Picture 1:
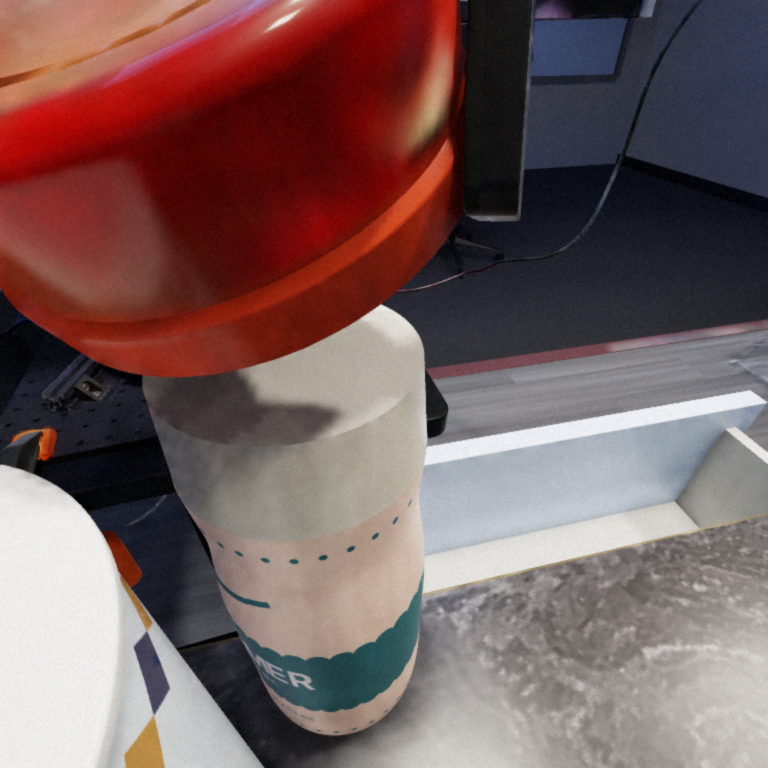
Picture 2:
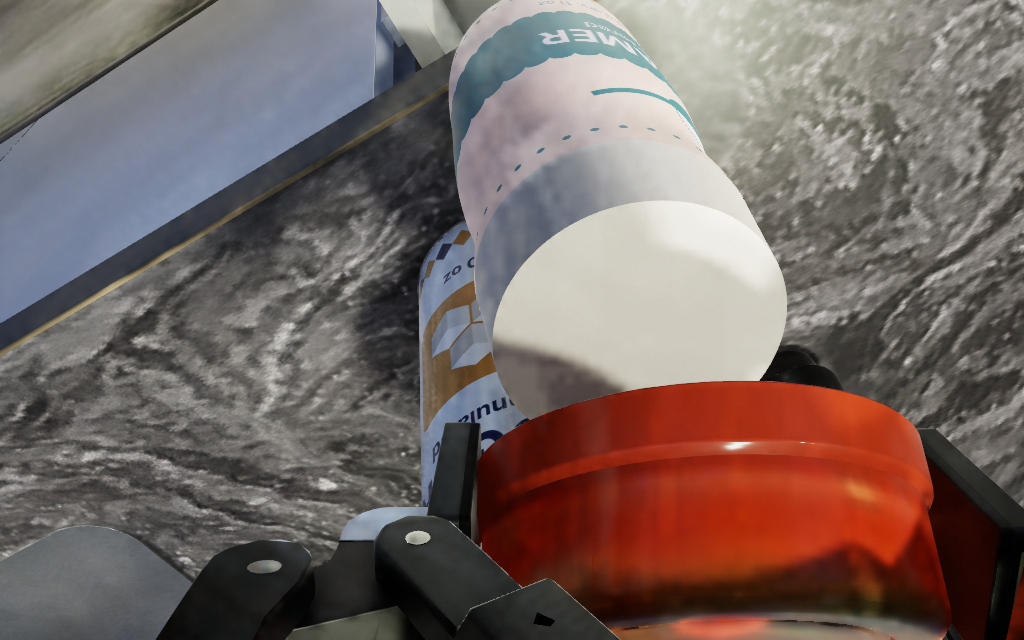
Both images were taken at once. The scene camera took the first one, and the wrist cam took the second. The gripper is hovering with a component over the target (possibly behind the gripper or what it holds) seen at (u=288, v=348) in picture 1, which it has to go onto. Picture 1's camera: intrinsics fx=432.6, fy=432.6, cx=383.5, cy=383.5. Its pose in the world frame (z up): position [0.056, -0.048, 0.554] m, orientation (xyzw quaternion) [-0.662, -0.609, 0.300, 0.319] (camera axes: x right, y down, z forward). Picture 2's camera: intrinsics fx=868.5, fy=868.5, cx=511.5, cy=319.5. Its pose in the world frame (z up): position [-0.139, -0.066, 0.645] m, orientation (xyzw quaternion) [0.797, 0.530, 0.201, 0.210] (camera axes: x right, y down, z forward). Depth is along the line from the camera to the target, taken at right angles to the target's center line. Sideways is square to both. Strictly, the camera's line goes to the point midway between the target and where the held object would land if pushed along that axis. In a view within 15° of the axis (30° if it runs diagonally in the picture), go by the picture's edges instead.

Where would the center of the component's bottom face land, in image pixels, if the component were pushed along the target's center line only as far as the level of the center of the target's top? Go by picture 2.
(643, 354)
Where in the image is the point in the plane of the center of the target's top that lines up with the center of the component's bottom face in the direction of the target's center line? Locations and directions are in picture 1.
(283, 360)
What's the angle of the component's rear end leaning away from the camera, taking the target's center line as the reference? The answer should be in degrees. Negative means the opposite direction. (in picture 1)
-20
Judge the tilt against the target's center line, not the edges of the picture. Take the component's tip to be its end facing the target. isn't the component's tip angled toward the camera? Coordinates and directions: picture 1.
no
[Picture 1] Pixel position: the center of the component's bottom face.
(250, 184)
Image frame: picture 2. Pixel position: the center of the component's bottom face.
(689, 474)
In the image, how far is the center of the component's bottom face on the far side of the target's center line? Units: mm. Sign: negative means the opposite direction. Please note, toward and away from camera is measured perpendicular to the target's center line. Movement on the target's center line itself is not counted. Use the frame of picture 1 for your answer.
-4.4
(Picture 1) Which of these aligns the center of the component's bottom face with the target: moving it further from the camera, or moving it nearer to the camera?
Further
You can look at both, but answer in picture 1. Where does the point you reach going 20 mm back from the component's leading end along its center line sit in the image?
(177, 51)
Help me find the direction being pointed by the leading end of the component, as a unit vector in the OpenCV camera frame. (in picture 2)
[-0.01, -0.86, 0.52]
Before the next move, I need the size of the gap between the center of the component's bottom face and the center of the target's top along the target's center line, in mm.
36.5 mm
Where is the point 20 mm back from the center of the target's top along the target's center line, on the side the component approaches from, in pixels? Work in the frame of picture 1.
(274, 265)
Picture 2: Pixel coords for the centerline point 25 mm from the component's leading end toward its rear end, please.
(706, 620)
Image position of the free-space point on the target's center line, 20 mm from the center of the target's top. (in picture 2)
(664, 395)
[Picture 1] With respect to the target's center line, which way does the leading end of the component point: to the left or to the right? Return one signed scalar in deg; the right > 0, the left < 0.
17
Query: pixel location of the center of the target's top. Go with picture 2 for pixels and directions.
(641, 336)
